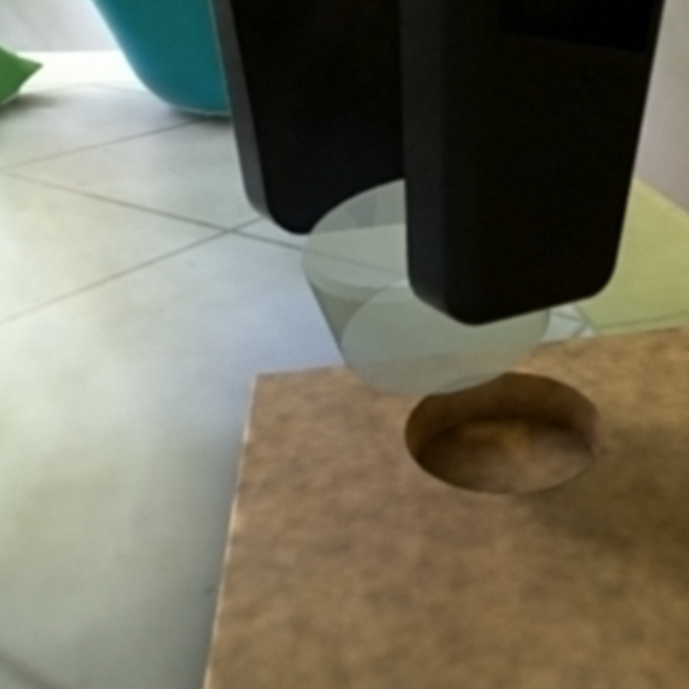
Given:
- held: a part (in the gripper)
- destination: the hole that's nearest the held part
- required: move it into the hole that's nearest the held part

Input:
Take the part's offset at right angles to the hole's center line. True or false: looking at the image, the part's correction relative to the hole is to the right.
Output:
True

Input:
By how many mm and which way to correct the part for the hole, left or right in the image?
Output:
7 mm right

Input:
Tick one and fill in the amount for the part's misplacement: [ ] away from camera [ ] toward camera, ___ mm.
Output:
Away from camera, 5 mm

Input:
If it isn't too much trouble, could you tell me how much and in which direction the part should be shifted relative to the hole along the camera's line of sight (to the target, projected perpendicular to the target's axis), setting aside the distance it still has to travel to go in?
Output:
5 mm toward the camera

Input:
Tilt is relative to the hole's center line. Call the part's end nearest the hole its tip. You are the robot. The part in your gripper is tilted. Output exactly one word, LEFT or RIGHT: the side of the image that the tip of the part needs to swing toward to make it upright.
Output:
LEFT

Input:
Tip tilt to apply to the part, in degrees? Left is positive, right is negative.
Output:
+7.9°

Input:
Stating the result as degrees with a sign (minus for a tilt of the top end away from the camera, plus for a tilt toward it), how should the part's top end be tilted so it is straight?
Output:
-6.3°
